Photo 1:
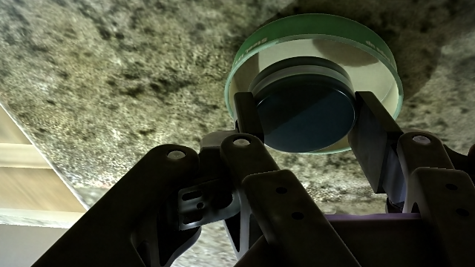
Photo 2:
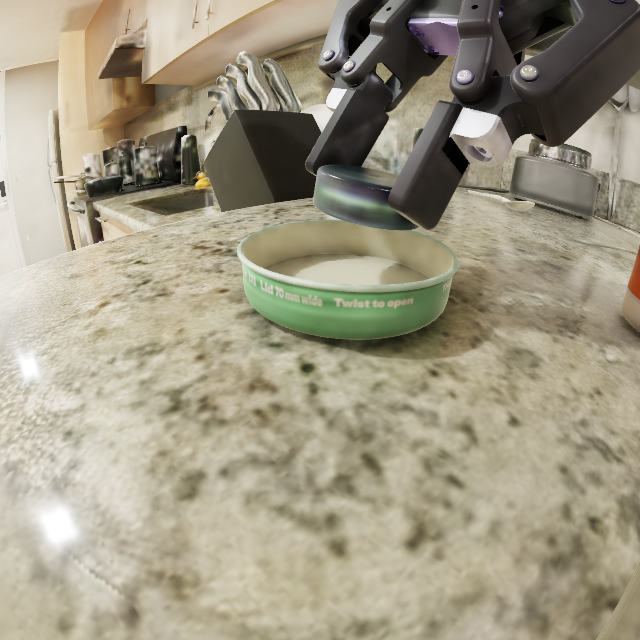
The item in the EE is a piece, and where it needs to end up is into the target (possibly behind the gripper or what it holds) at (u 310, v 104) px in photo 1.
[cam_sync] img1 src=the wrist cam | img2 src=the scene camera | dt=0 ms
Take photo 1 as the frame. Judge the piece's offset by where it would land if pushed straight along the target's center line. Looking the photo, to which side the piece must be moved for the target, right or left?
Right
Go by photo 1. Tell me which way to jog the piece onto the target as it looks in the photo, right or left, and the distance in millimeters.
Right, 4.7 millimeters
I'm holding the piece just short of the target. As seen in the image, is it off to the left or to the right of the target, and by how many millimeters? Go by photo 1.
To the left, 4.7 mm
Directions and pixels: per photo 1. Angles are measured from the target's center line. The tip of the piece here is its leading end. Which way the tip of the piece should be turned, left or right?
It should be turned to the right.
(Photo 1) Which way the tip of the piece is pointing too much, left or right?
It points too much to the left.
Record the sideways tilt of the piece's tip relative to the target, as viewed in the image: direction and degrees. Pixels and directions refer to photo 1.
Left, 8°
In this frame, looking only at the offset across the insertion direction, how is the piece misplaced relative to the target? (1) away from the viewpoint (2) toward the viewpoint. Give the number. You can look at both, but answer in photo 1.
2
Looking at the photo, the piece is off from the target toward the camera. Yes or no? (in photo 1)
Yes
